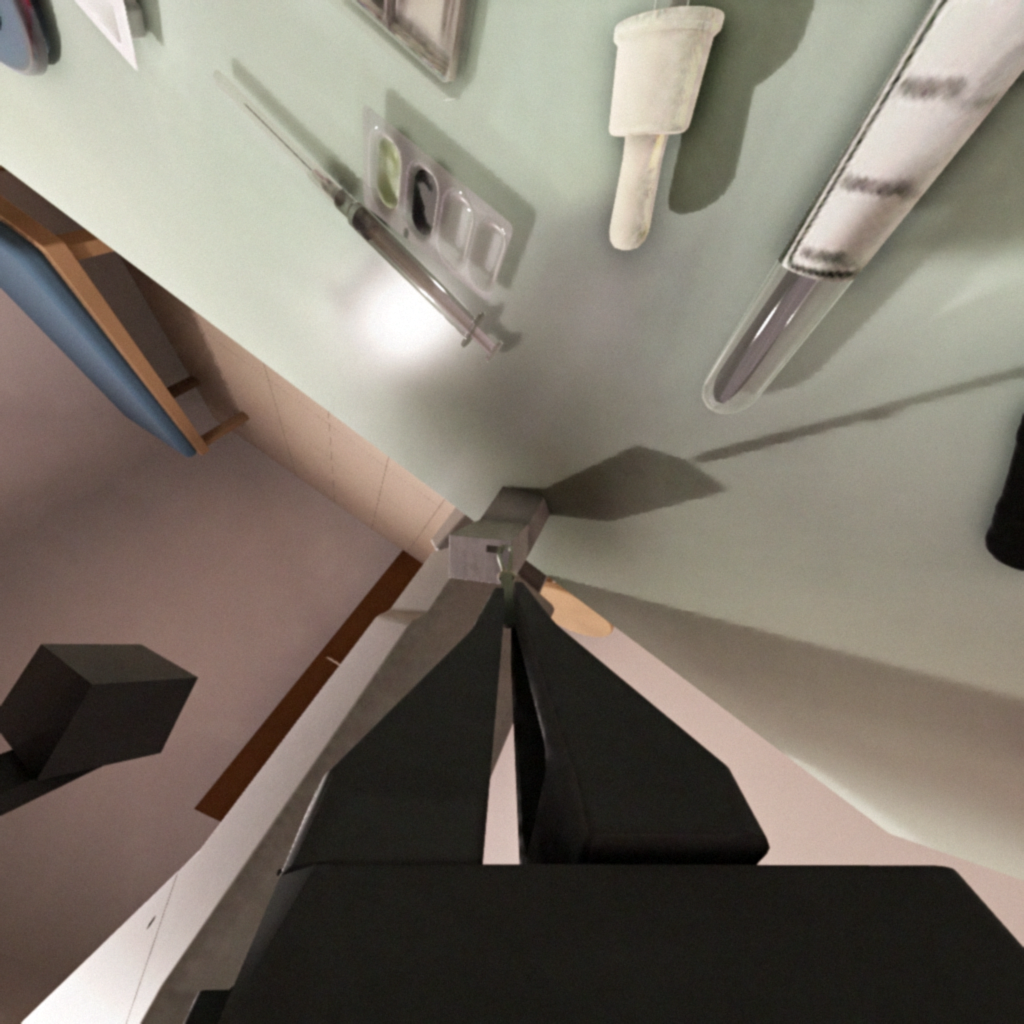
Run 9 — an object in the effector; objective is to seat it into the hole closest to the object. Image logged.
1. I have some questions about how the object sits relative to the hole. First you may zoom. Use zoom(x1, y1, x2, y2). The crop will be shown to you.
zoom(450, 500, 550, 600)
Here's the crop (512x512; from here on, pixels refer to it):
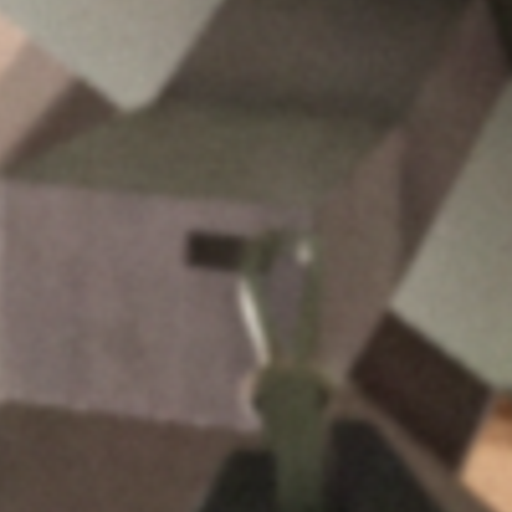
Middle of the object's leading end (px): [281, 240]
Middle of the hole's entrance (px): [229, 253]
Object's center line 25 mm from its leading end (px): [285, 318]
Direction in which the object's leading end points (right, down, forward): [-0.04, -0.18, 0.98]
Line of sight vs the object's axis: 16 degrees
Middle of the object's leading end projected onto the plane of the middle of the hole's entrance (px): [285, 236]
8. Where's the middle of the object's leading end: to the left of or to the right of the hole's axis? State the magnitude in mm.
6.3 mm right
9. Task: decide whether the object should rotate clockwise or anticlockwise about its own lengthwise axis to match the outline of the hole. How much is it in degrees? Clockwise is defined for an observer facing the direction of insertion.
6 degrees clockwise
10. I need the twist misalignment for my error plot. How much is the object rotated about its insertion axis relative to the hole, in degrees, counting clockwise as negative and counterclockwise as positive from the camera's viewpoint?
6°
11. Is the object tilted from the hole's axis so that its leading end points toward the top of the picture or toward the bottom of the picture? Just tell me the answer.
Up
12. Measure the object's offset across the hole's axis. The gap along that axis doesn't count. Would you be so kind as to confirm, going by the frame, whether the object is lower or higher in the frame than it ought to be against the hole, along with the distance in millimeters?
Higher, 2.2 mm
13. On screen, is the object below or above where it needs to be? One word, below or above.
above
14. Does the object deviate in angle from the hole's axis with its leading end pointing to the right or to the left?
Left
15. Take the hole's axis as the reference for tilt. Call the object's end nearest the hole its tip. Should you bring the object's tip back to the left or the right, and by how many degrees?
The right, 15°
